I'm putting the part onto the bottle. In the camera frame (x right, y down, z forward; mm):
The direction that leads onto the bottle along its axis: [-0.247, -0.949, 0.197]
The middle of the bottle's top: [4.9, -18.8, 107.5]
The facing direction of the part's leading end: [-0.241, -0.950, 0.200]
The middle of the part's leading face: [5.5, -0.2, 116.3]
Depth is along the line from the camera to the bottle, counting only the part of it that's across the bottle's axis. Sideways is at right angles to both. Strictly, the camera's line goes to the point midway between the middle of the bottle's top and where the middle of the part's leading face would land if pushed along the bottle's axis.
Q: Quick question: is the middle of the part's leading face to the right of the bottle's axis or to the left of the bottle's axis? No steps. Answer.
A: left

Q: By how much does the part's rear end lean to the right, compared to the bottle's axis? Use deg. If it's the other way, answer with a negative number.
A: 0

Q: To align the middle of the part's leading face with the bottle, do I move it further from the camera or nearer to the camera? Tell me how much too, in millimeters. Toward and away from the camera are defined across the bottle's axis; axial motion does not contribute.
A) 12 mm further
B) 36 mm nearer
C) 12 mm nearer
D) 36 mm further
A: C
